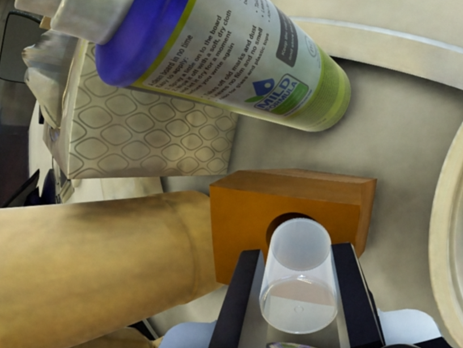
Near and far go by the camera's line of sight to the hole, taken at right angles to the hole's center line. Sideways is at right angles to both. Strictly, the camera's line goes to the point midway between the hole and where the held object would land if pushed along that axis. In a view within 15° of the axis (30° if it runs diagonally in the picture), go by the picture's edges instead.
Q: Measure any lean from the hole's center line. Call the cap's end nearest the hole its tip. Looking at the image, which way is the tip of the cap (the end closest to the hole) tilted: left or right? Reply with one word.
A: left
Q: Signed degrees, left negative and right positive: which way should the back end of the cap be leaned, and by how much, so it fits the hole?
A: -10°
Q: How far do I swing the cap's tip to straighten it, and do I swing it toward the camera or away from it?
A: 5°, toward the camera
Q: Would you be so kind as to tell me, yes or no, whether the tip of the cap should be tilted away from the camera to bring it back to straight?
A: No
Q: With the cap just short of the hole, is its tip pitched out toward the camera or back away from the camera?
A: Back away from the camera
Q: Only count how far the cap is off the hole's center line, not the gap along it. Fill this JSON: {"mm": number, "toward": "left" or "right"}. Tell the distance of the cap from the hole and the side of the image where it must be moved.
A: {"mm": 2.4, "toward": "left"}
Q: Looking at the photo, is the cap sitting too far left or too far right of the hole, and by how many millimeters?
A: Too far right, 2.4 mm
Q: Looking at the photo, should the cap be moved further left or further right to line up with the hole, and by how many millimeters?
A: Further left, 2.4 mm
